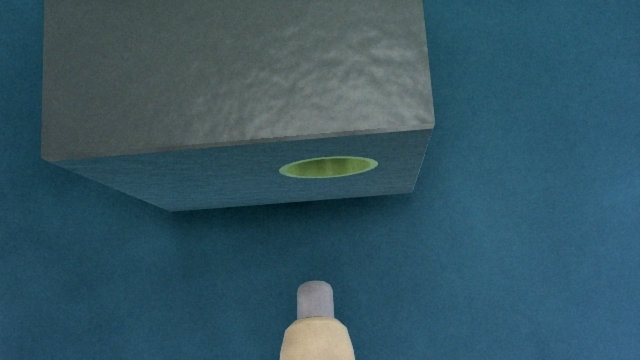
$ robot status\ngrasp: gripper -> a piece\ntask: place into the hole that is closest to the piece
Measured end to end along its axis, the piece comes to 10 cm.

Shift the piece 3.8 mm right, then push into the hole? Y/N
No. Tilt the piece's rear end 16 degrees to the far side, pivoting on its leading end. Then make that move, and guide it straight in.
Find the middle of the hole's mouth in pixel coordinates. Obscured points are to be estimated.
[328, 168]
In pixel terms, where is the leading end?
[314, 283]
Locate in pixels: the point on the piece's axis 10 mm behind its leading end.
[316, 341]
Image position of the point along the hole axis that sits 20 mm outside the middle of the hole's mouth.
[336, 279]
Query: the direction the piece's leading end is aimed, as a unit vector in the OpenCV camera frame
[-0.03, -0.89, 0.46]
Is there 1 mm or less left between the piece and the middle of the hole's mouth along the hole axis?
No
